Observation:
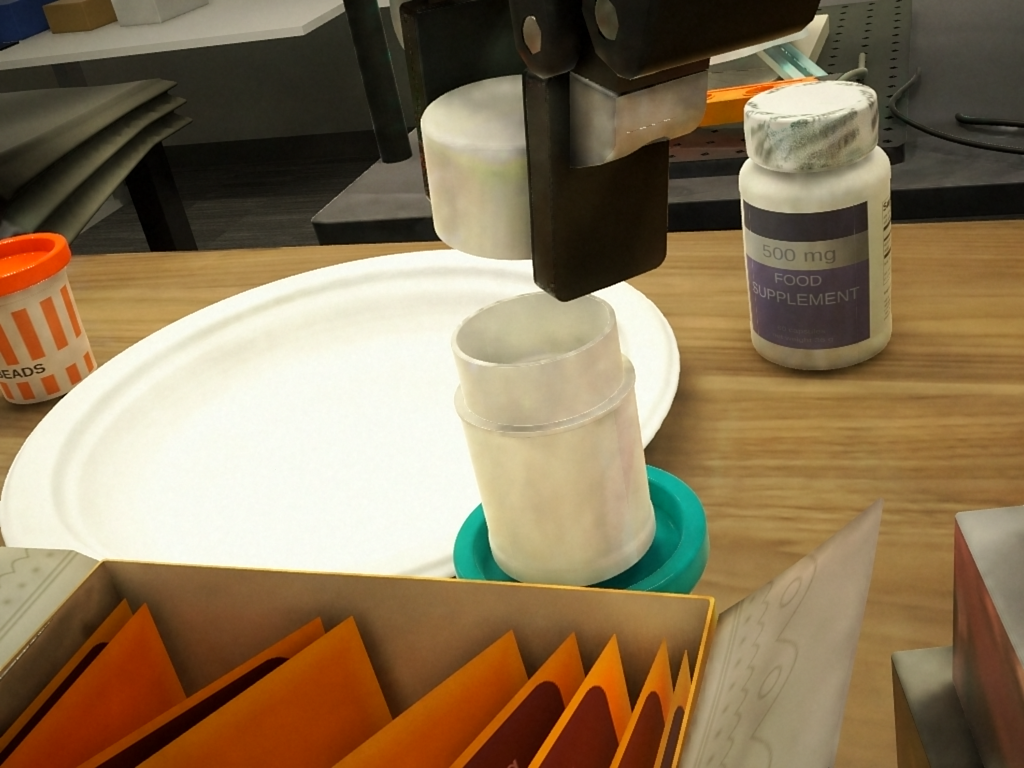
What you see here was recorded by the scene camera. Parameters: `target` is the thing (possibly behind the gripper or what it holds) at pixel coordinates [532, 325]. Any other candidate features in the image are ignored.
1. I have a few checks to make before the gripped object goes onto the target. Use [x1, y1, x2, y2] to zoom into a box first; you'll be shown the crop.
[230, 100, 700, 570]
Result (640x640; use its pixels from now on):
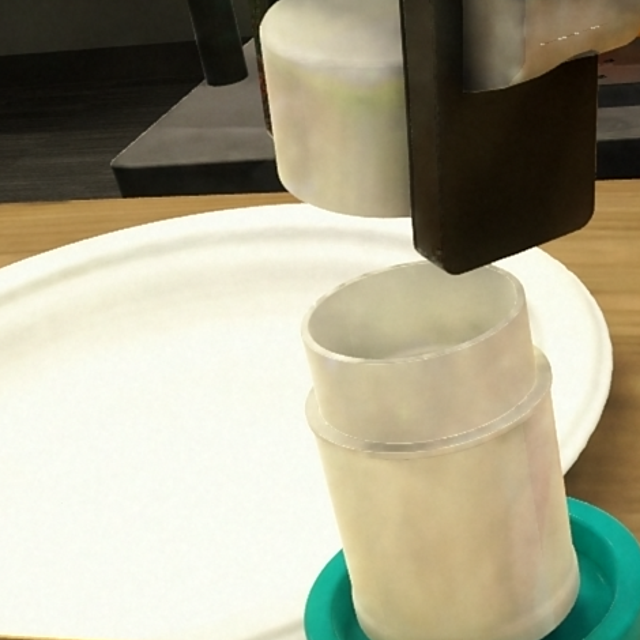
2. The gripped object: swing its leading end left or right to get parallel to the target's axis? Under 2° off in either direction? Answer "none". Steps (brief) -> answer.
Leading end at (407, 157)
20 mm back along its center line: (393, 6)
If it were straight, that would be at (379, 3)
The difference has a component of 13.4 px right
At about 8.35 px/mm, that's 13.4 / 8.35 = 1.6 mm
Its top leans asin(1.6 / 20) = 5° that way, so its leading end points left
Answer: right
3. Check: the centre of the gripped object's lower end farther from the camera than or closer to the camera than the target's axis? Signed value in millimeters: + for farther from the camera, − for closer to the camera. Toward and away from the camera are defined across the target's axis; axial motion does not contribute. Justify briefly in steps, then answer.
Leading end at (407, 157), target at (411, 306)
Gap along the axis ≈ 18.7 mm
Pushed straight on, it lands at (430, 289)
Its miss has a component of 13.7 px farther from the camera
Scale that way ≈ 3.33 px/mm
Offset = 13.7 / 3.33 = 4.1 mm
Answer: 4.1
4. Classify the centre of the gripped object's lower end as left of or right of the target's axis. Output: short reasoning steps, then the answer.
Leading end at (407, 157), target at (411, 306)
Gap along the axis ≈ 18.7 mm
Pushed straight on, it lands at (430, 289)
Its miss has a component of 22.2 px right
Scale that way ≈ 7.61 px/mm
Offset = 22.2 / 7.61 = 2.9 mm
Answer: right
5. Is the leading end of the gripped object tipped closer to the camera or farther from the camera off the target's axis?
farther
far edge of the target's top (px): (403, 259)
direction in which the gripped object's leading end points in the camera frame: [0.09, 0.82, 0.57]
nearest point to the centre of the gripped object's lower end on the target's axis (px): (386, 173)
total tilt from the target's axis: 7°
